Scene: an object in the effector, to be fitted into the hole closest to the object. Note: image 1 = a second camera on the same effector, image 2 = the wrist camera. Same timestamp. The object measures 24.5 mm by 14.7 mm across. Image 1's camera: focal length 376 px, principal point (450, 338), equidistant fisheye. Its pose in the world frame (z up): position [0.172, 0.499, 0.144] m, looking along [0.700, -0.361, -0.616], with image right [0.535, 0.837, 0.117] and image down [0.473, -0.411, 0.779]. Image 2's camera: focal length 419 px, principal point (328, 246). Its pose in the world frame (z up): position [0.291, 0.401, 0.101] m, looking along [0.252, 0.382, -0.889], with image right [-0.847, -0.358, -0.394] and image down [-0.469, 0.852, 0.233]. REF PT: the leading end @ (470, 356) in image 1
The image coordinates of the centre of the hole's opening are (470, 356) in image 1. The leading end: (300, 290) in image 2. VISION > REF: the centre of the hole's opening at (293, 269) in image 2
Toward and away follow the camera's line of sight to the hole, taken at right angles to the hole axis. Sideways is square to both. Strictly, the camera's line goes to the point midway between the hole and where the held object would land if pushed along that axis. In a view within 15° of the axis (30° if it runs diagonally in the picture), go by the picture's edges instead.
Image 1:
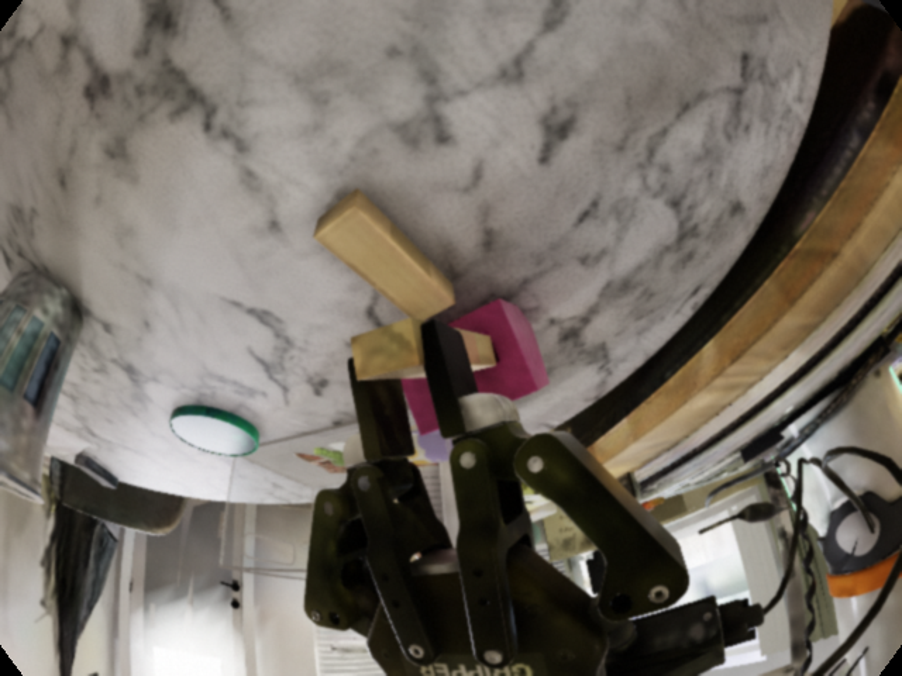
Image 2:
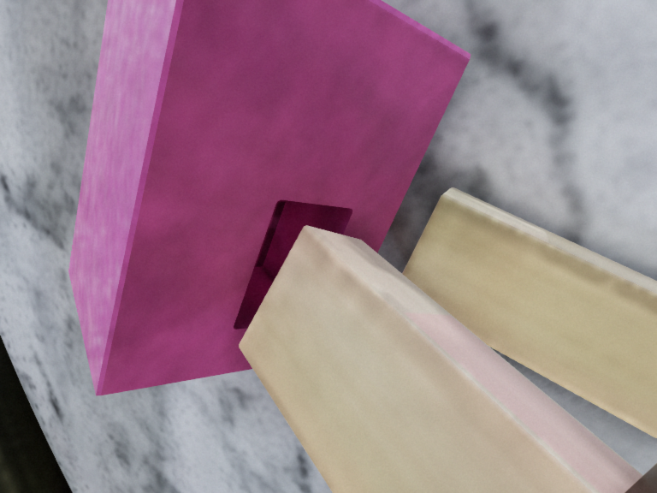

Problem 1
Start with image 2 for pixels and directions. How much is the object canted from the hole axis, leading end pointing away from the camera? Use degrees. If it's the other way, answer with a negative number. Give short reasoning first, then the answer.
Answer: If it were straight, the object would be seen about 50° from end-on
It's seen about 53° from end-on
Its back end leans 53 - 50 = 3° away from the camera, so its leading end points towards the camera
=> -3
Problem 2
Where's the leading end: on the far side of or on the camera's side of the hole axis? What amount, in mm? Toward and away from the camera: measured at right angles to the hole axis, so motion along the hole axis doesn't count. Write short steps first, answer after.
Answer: Image 2: leading end at (300, 290), hole at (293, 269)
Image 1: leading end at (470, 356), hole at (470, 356)
Let g be the gap along the axis, d the offset away from image 2's camera, and s the offset to the right in image 2
s ≈ -1.5 mm
In image 2 it looks 3.7 mm out along the axis: 0.74 g + 0.68 d + 0.01 s = 3.7
In image 1 it looks 0.2 mm across the axis (down is positive): -0.94 d - 0.33 s = 0.2
Solving: g = 4.7 mm, d = 0.3 mm
=> Far side, 0.3 mm
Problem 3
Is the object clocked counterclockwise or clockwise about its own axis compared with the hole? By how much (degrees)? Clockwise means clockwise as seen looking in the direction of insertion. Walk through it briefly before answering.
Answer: Across its leading end, its midline runs from (269, 345) to (334, 231)
Matched to the hole, that would run from (278, 344) to (325, 230)
So it's rolled about 10° clockwise
=> Clockwise, 10°
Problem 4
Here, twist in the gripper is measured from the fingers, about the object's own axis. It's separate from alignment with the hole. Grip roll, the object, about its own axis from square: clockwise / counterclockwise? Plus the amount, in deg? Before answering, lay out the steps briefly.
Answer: Across its leading end, its midline runs from (269, 345) to (334, 231)
Square in the fingers, that would run from (275, 344) to (328, 230)
So it's rolled about 7° clockwise
=> Clockwise, 7°
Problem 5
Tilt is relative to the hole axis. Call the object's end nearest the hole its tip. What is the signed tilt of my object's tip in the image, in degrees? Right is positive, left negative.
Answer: -2°
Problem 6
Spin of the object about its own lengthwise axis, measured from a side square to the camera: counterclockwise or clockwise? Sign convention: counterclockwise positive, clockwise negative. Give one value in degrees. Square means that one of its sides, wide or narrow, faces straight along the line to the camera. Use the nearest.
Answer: 29
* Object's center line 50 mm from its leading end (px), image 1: (419, 352)
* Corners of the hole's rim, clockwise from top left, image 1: (442, 351), (487, 330), (500, 360), (454, 380)
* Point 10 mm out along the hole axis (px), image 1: (463, 356)
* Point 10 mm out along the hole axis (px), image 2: (322, 302)
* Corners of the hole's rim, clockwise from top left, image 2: (277, 199), (354, 208), (305, 322), (232, 329)
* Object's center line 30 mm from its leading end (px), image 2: (423, 429)
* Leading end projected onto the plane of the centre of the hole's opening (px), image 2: (287, 275)
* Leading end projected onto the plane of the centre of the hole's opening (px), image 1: (473, 356)
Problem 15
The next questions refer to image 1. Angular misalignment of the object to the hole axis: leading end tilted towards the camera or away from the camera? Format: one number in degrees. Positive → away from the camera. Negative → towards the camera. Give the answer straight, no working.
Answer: -1
